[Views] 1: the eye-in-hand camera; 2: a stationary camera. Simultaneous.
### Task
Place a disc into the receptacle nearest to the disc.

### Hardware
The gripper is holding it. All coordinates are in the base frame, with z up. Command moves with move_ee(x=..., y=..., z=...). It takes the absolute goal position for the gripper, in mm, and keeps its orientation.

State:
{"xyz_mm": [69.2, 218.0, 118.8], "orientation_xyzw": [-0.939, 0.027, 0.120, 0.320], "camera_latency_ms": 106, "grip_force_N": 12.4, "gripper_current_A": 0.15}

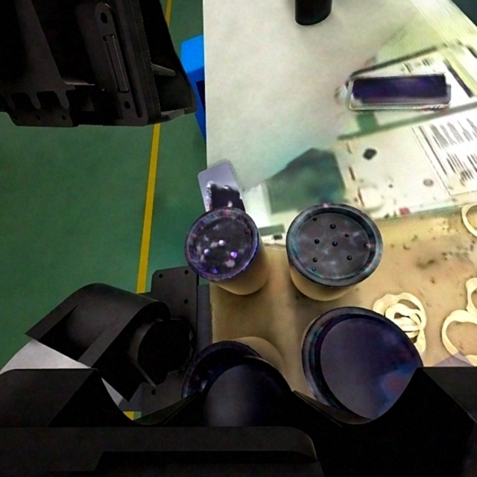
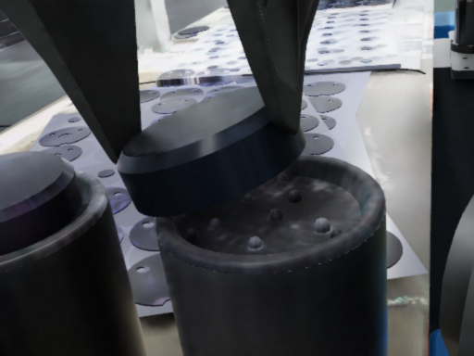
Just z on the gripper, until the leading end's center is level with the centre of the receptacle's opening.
move_ee(x=69.2, y=218.0, z=110.1)
